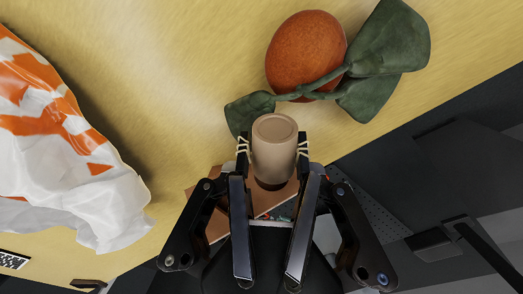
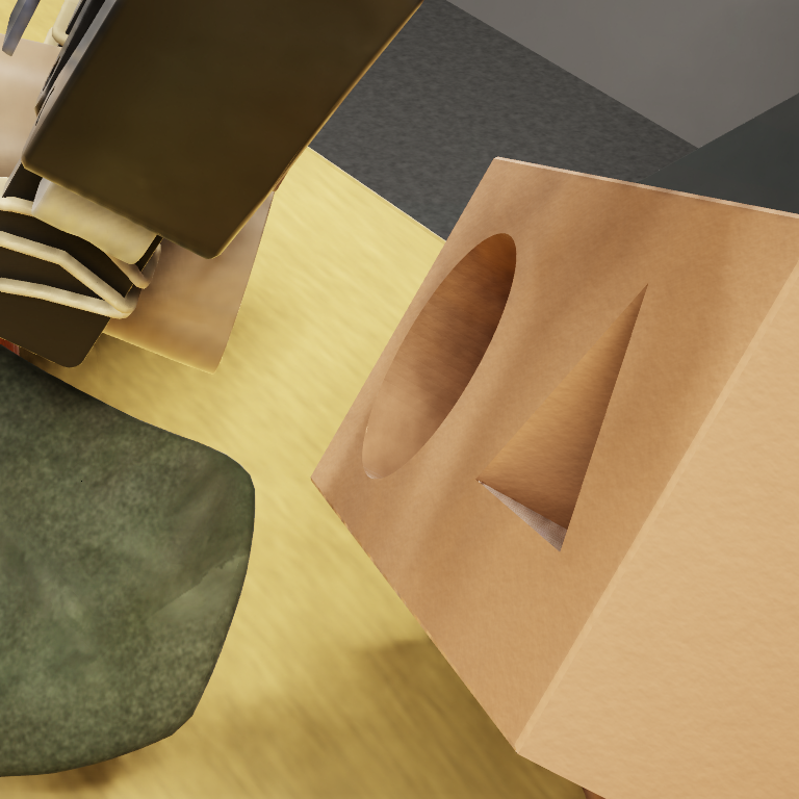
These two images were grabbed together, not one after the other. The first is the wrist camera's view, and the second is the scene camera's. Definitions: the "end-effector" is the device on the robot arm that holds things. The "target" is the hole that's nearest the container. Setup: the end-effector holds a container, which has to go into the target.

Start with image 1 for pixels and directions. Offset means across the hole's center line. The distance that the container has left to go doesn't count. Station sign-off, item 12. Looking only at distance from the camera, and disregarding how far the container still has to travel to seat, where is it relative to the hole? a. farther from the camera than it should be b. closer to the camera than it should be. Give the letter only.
b

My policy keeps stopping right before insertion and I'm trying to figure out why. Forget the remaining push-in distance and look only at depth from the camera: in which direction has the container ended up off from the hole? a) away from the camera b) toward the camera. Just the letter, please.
b

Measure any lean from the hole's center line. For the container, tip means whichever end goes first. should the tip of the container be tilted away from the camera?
yes

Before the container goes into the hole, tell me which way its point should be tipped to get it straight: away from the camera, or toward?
Away

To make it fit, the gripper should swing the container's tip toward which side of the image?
Left

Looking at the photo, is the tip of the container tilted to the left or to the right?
To the right.

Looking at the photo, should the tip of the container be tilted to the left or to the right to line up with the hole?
To the left.
